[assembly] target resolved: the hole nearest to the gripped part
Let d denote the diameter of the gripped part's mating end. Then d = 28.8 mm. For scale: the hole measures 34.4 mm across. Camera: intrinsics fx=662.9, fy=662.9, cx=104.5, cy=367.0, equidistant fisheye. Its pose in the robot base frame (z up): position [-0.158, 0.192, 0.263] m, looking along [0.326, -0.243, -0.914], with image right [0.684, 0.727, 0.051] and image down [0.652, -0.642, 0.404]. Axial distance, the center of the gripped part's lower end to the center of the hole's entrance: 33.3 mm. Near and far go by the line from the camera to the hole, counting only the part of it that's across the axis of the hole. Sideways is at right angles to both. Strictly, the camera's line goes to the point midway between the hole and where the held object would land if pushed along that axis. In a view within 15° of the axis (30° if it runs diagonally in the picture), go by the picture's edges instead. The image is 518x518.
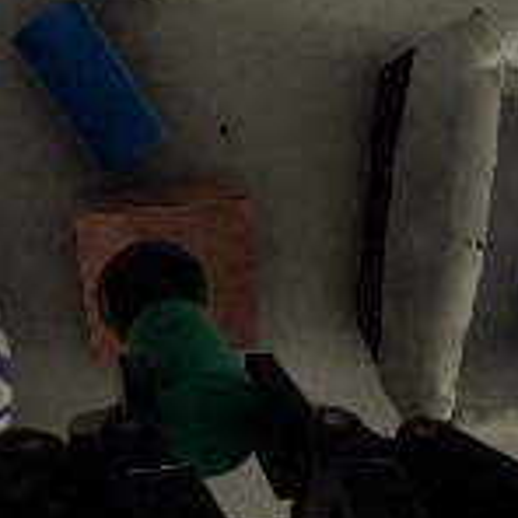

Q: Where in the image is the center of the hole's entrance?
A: (151, 294)
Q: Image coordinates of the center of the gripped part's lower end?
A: (171, 341)
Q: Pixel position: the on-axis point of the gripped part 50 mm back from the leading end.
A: (200, 410)
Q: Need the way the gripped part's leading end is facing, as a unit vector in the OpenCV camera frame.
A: [-0.05, -0.38, 0.92]
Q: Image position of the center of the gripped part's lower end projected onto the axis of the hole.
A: (164, 327)
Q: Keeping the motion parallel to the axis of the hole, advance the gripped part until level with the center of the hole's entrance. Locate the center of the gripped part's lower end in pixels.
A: (158, 307)
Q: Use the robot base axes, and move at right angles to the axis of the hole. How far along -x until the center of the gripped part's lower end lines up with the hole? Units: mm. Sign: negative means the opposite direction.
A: 5.3
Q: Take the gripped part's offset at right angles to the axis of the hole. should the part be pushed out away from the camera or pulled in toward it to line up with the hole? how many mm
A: pulled in toward the camera, 5.5 mm
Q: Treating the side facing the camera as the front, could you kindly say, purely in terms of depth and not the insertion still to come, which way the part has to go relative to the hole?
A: Toward the front
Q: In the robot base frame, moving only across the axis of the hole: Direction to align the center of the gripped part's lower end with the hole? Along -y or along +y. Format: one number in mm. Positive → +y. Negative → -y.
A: 1.5
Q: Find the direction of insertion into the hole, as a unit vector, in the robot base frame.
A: [0.00, 0.00, -1.00]
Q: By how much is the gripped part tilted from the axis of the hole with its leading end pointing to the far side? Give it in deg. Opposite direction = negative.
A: 2
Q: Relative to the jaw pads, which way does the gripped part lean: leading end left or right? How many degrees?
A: 0°
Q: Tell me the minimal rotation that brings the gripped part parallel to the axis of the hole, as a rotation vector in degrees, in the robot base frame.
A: [1, 1, 0]
